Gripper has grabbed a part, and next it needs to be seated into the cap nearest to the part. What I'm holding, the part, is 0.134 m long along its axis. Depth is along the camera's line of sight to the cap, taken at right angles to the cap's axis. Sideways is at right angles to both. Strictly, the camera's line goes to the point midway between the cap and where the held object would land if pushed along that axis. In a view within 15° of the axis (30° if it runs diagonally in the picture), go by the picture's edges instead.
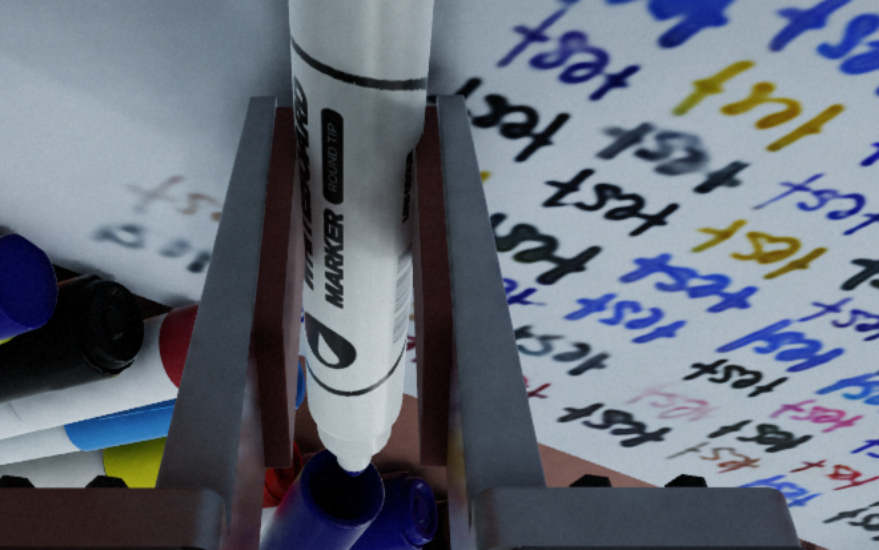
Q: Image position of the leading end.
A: (353, 473)
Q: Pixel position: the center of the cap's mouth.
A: (343, 485)
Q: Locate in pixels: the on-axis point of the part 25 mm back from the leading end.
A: (354, 405)
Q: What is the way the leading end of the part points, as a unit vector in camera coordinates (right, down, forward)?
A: [0.00, 0.62, 0.79]
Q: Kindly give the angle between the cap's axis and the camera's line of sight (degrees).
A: 31
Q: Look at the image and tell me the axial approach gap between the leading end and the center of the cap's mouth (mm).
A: 5.3
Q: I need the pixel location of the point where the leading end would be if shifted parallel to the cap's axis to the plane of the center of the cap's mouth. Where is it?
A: (344, 485)
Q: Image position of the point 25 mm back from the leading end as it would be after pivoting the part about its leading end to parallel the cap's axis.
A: (401, 408)
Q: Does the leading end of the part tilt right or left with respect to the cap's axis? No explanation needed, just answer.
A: right
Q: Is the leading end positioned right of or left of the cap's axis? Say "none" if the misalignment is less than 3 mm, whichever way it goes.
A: none
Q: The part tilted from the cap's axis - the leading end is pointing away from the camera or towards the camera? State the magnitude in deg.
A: 10° away
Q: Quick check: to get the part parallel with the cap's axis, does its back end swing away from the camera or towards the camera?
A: away
